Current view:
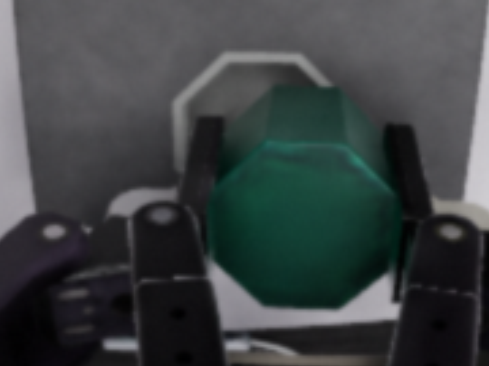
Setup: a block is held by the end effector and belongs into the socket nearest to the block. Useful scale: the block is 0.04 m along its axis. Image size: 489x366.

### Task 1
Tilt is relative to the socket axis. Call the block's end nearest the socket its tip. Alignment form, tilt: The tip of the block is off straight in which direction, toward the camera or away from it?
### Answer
The tip is off straight by 6° away from the camera.
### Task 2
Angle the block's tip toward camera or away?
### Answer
toward
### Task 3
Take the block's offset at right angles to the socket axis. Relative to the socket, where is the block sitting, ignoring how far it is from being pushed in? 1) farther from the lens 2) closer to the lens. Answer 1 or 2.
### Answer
1
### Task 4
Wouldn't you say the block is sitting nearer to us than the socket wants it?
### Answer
No
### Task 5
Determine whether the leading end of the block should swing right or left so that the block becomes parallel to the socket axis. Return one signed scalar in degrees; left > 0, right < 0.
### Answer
4
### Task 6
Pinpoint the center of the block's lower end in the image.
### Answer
(303, 158)
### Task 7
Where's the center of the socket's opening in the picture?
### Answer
(260, 136)
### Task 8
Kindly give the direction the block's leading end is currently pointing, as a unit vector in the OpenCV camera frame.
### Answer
[0.01, -0.32, 0.95]
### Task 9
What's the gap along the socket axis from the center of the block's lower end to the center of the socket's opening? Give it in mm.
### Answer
7.2 mm
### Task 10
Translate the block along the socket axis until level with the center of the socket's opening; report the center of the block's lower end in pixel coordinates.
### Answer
(301, 145)
